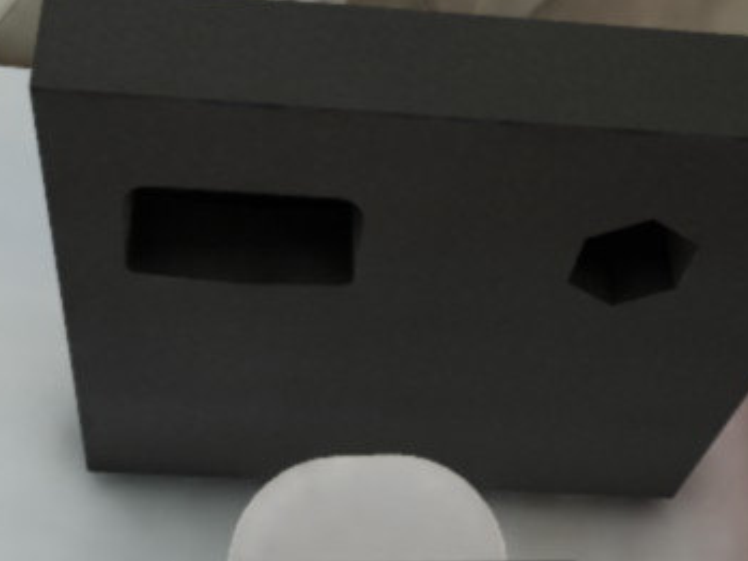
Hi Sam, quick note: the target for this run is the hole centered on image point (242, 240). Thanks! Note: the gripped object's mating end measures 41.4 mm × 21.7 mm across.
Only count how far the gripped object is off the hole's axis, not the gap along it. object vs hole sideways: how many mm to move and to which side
22 mm, left
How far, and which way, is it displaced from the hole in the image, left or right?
22 mm right
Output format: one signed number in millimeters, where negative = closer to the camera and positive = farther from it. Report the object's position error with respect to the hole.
-17
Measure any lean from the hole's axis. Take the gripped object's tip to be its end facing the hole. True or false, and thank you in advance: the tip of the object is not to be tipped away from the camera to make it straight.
False
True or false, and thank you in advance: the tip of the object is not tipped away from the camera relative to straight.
True
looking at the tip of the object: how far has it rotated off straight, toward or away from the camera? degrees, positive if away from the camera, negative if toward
-15.4°
